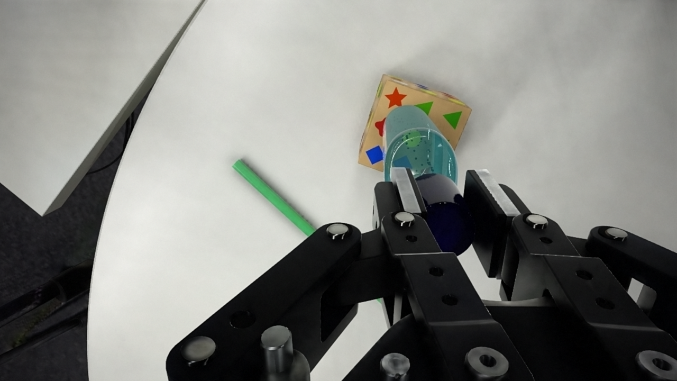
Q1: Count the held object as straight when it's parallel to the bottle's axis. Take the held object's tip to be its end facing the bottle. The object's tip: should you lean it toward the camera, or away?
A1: away
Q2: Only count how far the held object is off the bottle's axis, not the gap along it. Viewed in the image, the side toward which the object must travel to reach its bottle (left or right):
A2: Left
